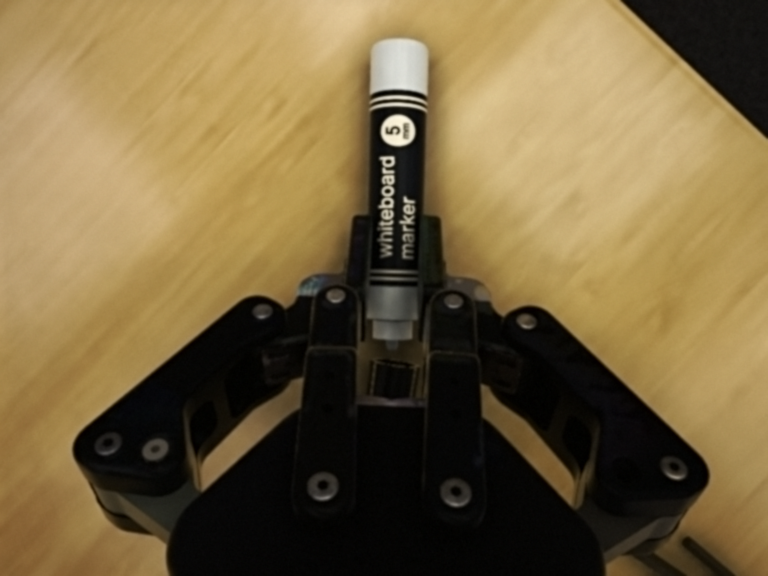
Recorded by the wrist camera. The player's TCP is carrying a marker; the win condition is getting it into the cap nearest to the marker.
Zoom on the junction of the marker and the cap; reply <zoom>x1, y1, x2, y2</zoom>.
<zoom>310, 190, 500, 380</zoom>
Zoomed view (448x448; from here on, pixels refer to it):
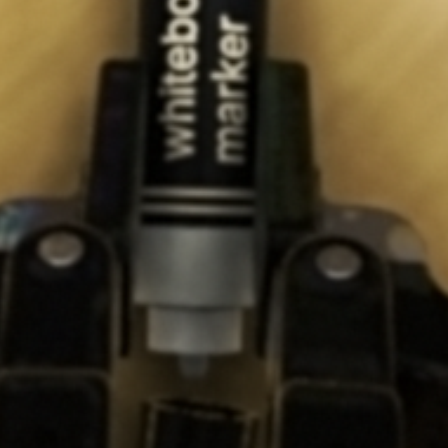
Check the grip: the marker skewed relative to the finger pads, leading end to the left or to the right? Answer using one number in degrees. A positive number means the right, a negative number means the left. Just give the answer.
1.1
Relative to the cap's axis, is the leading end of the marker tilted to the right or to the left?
Right
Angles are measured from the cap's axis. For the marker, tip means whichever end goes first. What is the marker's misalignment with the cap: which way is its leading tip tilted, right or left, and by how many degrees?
Right, 6.6 degrees
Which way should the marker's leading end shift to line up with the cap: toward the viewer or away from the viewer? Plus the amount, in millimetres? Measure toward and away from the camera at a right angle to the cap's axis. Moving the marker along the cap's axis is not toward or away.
Hard to tell from this view: somewhere between 6 mm toward and 5 mm away. A closer look or another angle would help.
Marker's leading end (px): [193, 379]
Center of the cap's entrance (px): [201, 407]
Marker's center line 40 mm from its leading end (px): [200, 92]
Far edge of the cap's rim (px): [201, 401]
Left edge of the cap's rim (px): [152, 400]
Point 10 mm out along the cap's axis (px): [211, 335]
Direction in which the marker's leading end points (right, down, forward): [-0.03, 1.00, 0.01]
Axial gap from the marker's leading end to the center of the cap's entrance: 3 mm
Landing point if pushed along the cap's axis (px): [189, 404]
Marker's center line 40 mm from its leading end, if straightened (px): [233, 95]
